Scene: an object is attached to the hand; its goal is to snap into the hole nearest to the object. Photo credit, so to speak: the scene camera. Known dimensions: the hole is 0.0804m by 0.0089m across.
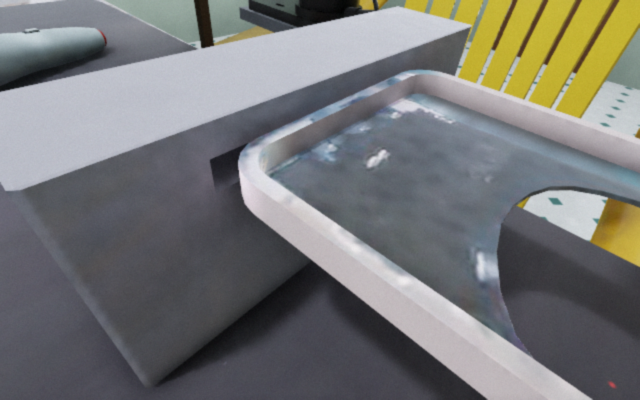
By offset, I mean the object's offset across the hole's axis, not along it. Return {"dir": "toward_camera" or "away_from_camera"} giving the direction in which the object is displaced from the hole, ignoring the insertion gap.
{"dir": "toward_camera"}
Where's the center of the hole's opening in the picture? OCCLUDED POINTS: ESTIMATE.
[336, 118]
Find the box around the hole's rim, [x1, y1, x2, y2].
[209, 70, 414, 193]
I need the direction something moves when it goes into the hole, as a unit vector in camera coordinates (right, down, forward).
[-0.73, -0.49, 0.48]
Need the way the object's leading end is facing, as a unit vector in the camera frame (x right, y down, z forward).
[-0.73, -0.49, 0.48]
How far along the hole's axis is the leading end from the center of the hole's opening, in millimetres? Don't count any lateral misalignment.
1.7 mm
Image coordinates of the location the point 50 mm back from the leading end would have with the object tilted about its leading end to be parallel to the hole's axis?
[529, 202]
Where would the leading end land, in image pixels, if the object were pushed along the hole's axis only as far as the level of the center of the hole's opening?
[337, 110]
